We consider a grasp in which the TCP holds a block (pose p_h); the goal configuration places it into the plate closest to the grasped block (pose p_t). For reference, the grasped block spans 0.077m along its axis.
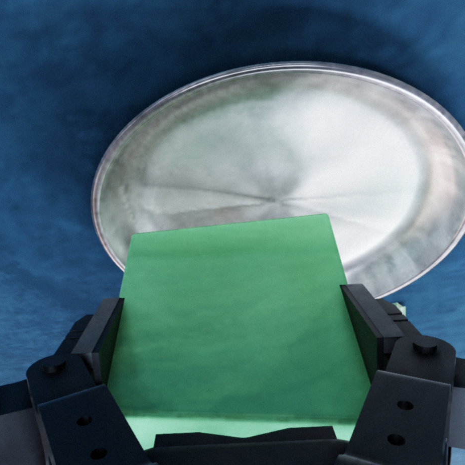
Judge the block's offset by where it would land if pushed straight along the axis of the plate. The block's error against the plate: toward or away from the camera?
Away

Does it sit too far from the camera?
Yes.

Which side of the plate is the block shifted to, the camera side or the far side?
The far side, 18.3 mm.

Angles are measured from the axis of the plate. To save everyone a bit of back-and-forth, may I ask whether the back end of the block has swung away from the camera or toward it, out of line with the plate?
Toward

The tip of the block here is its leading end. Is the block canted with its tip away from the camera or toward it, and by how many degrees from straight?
Tip away from the camera, 14°

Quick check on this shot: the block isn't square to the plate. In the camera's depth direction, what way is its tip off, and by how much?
Away from the camera, 14°

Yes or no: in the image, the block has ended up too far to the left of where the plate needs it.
Yes

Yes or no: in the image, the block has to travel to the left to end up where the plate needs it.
No

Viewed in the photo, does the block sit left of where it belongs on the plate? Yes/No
Yes

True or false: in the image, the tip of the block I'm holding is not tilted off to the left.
False

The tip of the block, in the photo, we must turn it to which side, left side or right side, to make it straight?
right

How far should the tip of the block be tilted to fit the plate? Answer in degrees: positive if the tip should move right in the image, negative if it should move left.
+4°
